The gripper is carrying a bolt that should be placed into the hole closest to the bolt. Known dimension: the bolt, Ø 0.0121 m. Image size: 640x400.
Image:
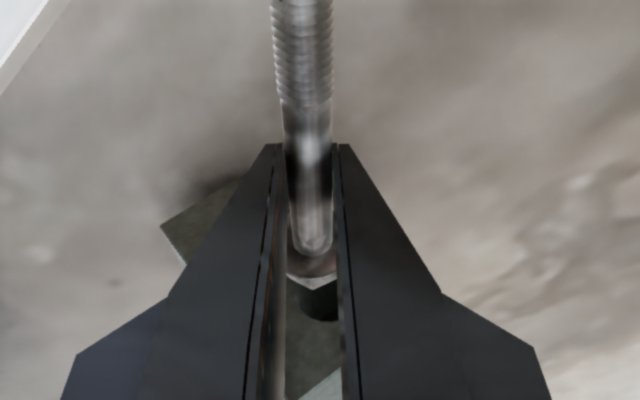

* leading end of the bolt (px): [313, 264]
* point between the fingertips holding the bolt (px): [308, 151]
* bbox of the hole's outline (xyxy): [294, 257, 370, 321]
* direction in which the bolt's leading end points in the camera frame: [0.01, 0.67, 0.75]
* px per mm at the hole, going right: 5.7
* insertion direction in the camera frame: [0.18, 0.69, 0.70]
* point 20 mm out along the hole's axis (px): [310, 211]
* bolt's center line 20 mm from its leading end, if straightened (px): [281, 160]
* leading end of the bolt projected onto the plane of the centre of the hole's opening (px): [334, 331]

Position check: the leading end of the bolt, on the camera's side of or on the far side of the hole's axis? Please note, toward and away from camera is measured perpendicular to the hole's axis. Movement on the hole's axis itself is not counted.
camera's side

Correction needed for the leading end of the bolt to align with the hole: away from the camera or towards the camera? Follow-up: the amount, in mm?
8.5 mm away

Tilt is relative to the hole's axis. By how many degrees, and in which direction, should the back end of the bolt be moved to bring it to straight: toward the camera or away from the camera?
5°, away from the camera

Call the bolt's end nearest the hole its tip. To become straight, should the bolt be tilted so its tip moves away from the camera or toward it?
It should be tilted so its tip moves toward the camera.
